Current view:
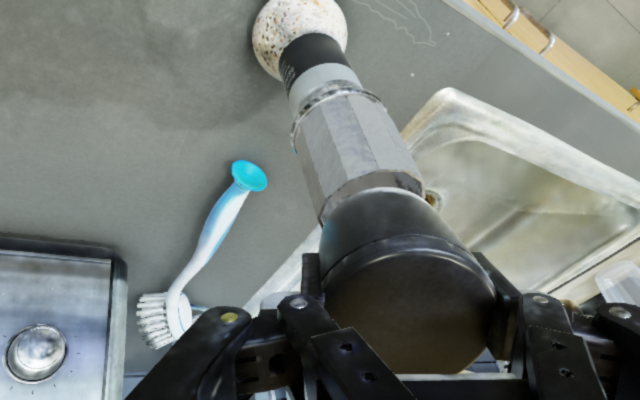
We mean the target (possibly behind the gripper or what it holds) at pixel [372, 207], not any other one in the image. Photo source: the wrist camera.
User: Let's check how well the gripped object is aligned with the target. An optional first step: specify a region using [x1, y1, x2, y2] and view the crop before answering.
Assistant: [190, 60, 530, 400]
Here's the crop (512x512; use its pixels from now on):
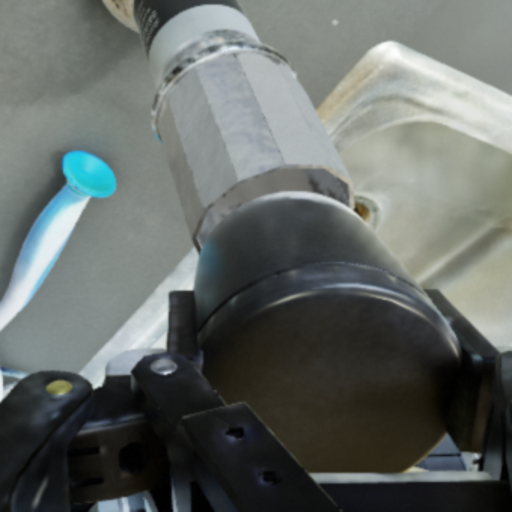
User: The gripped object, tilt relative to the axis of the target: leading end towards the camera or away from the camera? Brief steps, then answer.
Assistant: If it were straight, the gripped object would be seen about 60° from end-on
It's seen about 33° from end-on
Its tail end leans 60 - 33 = 27° towards the camera, so its leading end points away from the camera
So: away
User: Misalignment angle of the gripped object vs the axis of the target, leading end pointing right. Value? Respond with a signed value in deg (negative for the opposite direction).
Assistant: 4
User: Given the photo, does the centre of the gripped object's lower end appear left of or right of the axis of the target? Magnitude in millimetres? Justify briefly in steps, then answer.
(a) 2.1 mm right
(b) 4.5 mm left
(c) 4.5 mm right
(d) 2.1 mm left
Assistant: Leading end at (286, 271), target at (275, 222)
Gap along the axis ≈ 15.9 mm
Pushed straight on, it lands at (268, 227)
Its miss has a component of 7.4 px left
Scale that way ≈ 3.46 px/mm
Offset = 7.4 / 3.46 = 2.1 mm
So: d
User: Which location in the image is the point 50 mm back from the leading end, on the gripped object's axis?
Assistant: (321, 399)
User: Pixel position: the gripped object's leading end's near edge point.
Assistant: (258, 195)
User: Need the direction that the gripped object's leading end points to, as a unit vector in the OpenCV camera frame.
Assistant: [-0.02, -0.45, 0.89]
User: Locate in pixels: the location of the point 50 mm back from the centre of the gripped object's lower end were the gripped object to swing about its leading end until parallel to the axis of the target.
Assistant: (358, 447)
